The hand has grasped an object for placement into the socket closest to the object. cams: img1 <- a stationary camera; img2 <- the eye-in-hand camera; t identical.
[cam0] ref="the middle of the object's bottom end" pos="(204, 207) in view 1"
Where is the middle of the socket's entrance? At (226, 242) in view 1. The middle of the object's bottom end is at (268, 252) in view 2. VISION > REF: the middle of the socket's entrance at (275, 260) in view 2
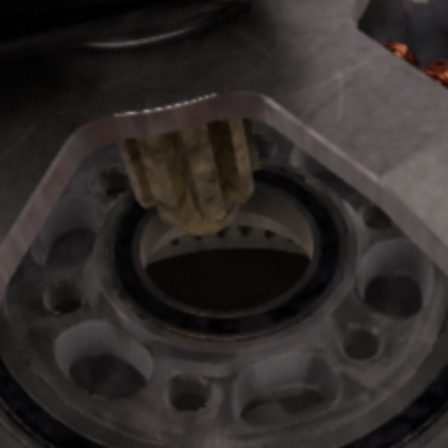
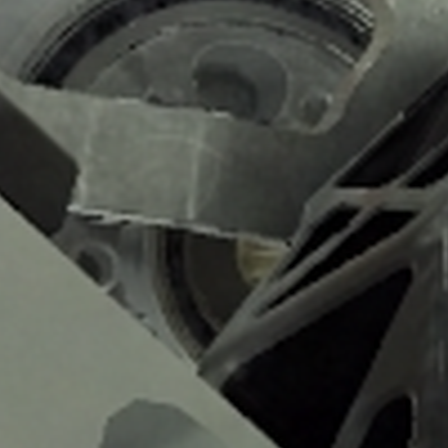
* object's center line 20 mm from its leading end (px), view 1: (162, 37)
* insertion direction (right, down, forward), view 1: [0.01, 0.83, 0.55]
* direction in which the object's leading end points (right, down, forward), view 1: [0.10, 0.76, 0.65]
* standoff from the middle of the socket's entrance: 2.8 mm
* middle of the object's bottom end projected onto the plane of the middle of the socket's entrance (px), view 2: (249, 260)
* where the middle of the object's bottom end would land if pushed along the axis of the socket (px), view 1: (205, 228)
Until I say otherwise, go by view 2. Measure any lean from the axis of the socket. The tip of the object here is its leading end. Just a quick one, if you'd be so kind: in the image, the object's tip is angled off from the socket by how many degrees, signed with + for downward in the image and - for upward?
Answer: -8°
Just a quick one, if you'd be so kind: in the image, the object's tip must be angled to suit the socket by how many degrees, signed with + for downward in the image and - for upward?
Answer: +8°
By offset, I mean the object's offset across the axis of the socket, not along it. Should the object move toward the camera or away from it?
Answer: away
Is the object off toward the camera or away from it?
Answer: toward
